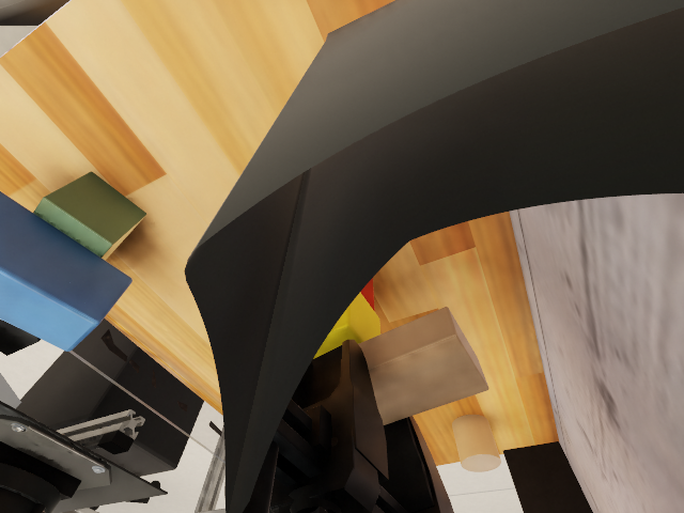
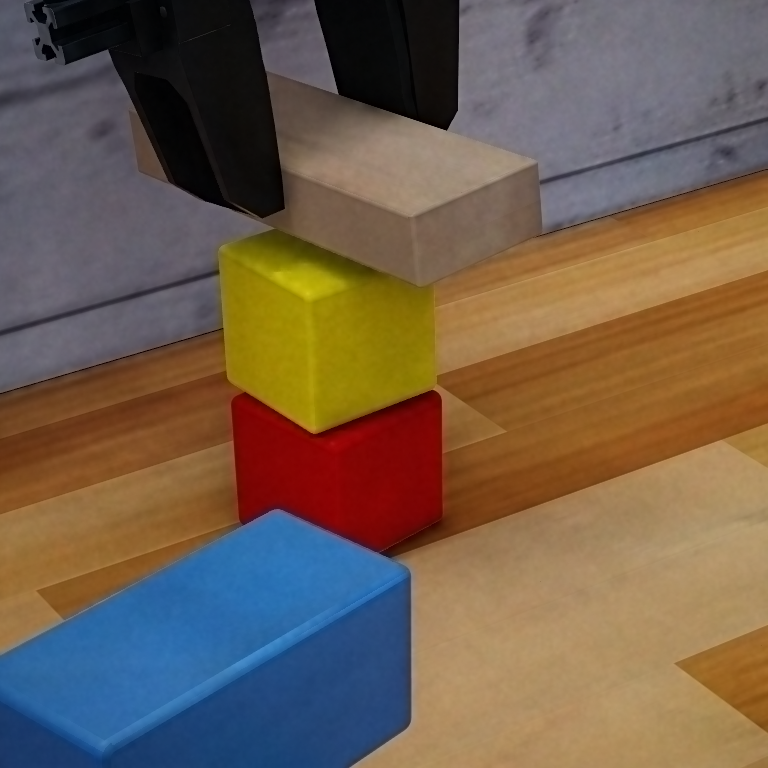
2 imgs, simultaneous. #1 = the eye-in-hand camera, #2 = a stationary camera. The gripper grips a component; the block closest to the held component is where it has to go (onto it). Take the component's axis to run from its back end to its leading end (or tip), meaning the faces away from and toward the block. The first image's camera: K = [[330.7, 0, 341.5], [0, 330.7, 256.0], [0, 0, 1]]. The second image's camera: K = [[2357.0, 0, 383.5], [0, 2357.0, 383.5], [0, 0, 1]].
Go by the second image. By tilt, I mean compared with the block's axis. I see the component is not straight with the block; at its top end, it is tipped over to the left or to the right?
It is tipped to the left.
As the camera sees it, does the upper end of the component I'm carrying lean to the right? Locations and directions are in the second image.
No
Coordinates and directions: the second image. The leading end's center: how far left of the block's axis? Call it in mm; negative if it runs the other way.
-1
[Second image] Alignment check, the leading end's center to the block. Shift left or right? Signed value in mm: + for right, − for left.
-1
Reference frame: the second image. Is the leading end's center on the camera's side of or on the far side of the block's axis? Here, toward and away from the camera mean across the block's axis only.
Far side
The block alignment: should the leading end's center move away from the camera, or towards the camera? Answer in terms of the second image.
Towards
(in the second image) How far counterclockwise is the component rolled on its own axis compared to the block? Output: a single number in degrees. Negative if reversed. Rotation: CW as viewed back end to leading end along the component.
0.9
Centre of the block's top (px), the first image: (334, 359)
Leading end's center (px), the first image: (355, 375)
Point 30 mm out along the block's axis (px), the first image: (329, 434)
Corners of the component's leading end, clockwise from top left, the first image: (244, 391), (446, 304), (477, 357), (286, 428)
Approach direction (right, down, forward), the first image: [0.04, -0.57, 0.82]
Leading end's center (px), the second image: (329, 202)
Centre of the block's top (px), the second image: (324, 247)
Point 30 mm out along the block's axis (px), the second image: (317, 96)
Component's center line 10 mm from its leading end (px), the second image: (322, 153)
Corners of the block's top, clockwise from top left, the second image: (213, 245), (340, 203), (437, 250), (307, 295)
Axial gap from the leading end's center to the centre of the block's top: 6 mm
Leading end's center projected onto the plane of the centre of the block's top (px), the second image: (331, 229)
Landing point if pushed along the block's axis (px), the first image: (355, 363)
